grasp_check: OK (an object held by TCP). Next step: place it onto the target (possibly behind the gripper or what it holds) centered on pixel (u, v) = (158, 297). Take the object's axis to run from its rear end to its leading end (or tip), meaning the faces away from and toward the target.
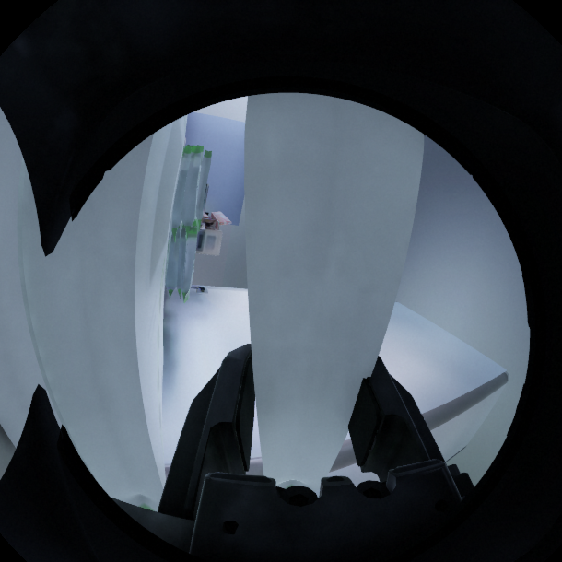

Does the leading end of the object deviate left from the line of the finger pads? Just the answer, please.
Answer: yes
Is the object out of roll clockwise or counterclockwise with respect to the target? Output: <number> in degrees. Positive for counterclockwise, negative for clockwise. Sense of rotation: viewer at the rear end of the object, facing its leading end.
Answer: 9
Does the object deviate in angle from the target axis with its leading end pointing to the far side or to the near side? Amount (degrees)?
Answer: 24° to the far side
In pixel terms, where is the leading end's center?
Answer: [266, 303]
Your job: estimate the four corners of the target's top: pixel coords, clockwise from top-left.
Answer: [191, 28], [187, 136], [170, 508], [164, 361]
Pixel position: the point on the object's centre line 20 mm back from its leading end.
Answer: [305, 304]
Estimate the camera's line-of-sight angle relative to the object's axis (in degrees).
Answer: 87
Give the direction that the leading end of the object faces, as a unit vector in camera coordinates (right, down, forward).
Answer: [-1.00, -0.03, -0.01]
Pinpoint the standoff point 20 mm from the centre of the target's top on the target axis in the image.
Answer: [196, 299]
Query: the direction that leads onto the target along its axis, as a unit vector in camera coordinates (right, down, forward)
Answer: [-0.91, -0.07, -0.41]
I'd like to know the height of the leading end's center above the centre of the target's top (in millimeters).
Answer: 56.1
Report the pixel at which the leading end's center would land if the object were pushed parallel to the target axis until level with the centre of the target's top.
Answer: [157, 296]
